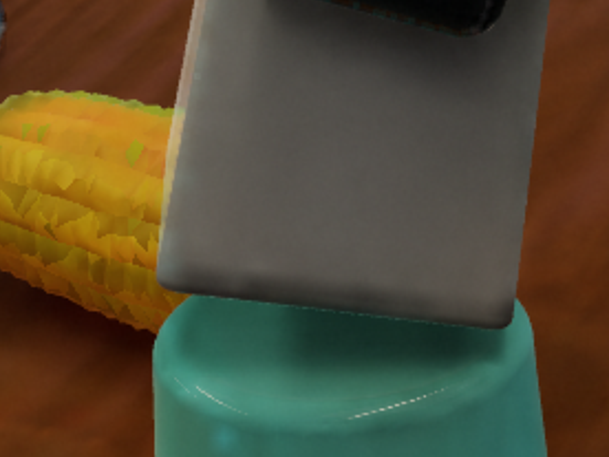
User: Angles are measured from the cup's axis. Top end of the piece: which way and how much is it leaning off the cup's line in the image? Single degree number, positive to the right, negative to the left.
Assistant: 12°
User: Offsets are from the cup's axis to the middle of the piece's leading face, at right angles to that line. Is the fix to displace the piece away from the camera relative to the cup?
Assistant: No
